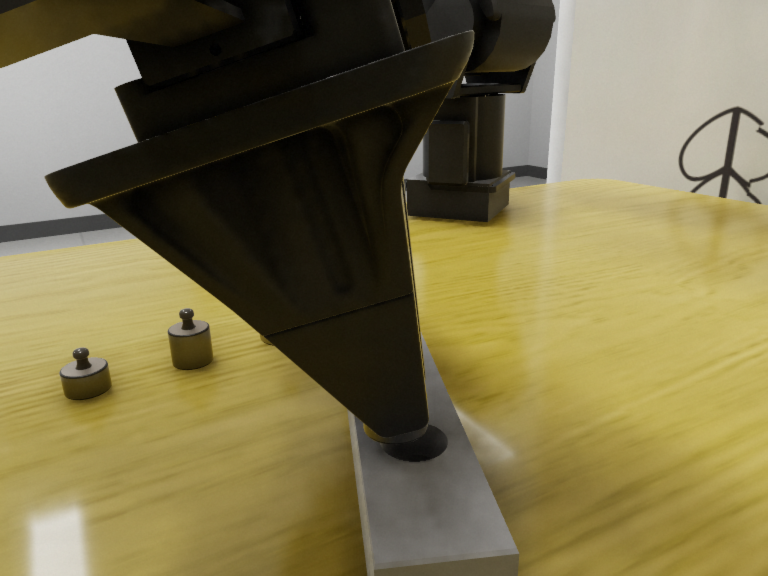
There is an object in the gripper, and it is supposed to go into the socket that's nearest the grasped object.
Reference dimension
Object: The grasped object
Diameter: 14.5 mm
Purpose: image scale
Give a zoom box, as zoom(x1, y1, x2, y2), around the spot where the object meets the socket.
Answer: zoom(330, 370, 490, 530)
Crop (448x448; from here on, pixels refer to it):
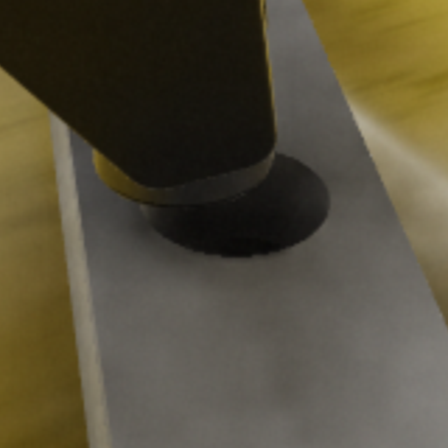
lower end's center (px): x=183, y=161
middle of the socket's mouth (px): x=234, y=198
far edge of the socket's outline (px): x=233, y=145
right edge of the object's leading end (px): x=273, y=160
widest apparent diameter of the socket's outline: 189 px
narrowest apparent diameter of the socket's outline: 110 px
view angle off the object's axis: 58°
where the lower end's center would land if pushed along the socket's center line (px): x=184, y=188
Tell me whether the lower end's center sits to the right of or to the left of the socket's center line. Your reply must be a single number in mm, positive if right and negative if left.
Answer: -4.1
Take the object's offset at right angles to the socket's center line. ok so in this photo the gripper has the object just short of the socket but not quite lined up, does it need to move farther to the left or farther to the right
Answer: farther to the right
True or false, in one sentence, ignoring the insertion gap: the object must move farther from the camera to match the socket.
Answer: False, it must not move farther from the camera.
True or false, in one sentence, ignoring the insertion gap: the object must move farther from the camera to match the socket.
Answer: False, it must not move farther from the camera.
